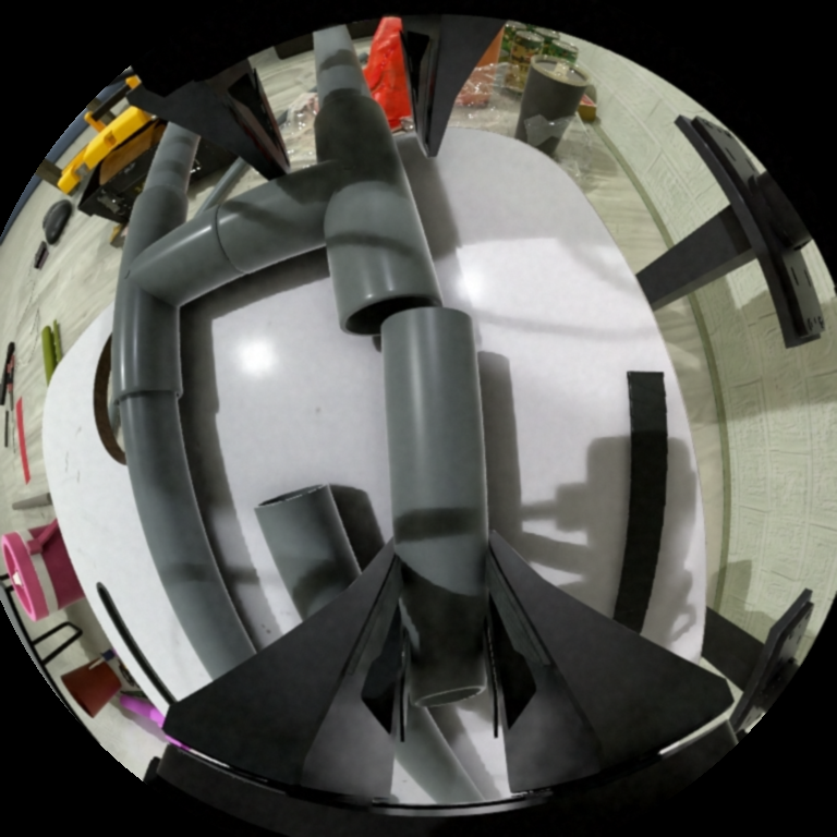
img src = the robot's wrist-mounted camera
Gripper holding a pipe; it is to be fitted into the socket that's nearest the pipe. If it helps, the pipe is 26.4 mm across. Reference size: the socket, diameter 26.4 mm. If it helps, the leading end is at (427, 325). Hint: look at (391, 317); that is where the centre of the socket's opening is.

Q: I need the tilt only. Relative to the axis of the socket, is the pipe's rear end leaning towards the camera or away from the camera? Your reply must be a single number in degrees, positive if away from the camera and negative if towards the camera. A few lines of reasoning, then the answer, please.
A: If it were straight, the pipe would be seen about 73° from end-on
It's seen about 69° from end-on
Its rear end leans 73 - 69 = 4° towards the camera, so its leading end points away from the camera
Answer: -4
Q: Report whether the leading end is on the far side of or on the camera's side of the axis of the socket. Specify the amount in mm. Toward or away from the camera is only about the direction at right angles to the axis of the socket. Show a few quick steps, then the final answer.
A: Leading end at (427, 325), socket at (391, 317)
Gap along the axis ≈ 5.8 mm
Pushed straight in, it lands at (422, 306)
Its miss has a component of 3.0 px towards the camera
Scale that way ≈ 1.17 px/mm
Offset = 3.0 / 1.17 = 2.6 mm
Answer: camera's side, 2.6 mm
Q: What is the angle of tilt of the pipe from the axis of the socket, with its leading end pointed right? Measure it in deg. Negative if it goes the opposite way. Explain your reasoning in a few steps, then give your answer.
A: Leading end at (427, 325)
50 mm back along its center line: (438, 502)
If it were straight, that would be at (465, 496)
The difference has a component of 27.6 px left
At about 3.59 px/mm, that's 27.6 / 3.59 = 7.7 mm
Its rear end leans asin(7.7 / 50) = 9° that way, so its leading end points right
Answer: 9
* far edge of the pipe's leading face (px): (428, 339)
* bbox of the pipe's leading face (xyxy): [381, 306, 472, 339]
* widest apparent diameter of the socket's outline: 92 px
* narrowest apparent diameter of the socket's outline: 32 px
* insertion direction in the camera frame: [-0.22, -0.98, 0.02]
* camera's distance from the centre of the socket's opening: 9.6 cm
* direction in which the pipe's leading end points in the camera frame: [-0.06, -1.00, 0.07]
